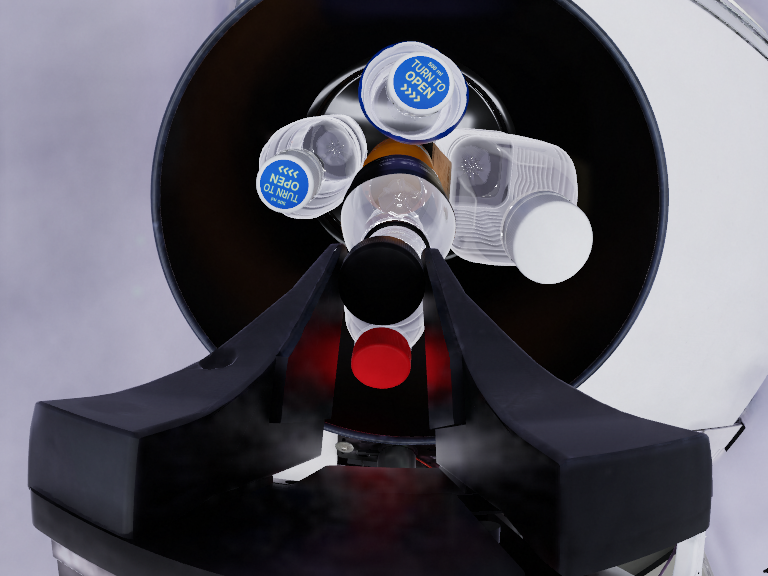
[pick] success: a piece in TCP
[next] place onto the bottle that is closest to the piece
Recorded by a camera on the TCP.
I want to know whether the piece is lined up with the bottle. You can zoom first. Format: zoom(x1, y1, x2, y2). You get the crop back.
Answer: zoom(320, 200, 470, 350)
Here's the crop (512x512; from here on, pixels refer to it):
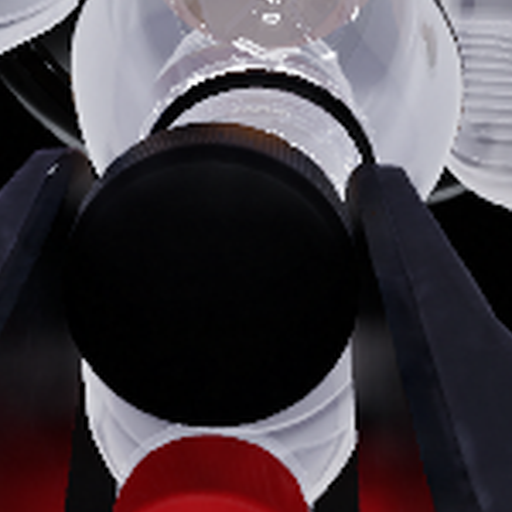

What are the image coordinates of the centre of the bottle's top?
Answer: x=253, y=226

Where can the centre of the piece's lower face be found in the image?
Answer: x=214, y=259

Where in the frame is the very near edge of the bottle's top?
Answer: x=265, y=127

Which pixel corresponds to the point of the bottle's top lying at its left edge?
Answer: x=148, y=213

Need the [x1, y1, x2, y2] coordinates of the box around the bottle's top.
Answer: [148, 126, 358, 318]

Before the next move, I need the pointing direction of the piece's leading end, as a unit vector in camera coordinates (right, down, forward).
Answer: [0.04, -0.33, 0.94]

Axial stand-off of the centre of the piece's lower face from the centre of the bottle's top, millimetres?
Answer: 15.2 mm

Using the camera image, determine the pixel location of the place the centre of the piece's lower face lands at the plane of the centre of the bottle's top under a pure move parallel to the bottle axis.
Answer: x=222, y=204

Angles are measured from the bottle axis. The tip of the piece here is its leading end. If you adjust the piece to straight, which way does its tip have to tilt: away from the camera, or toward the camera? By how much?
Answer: Toward the camera, 8 degrees

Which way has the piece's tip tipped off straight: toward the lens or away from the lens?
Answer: Away from the lens, by 8°.

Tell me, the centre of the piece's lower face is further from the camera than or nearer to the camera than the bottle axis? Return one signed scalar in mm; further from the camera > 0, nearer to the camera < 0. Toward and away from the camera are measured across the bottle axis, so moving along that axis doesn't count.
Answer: -2.3

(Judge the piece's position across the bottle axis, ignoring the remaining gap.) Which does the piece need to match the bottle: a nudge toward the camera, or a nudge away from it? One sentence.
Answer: It needs a nudge away from the camera.

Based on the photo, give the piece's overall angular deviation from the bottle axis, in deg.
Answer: 8
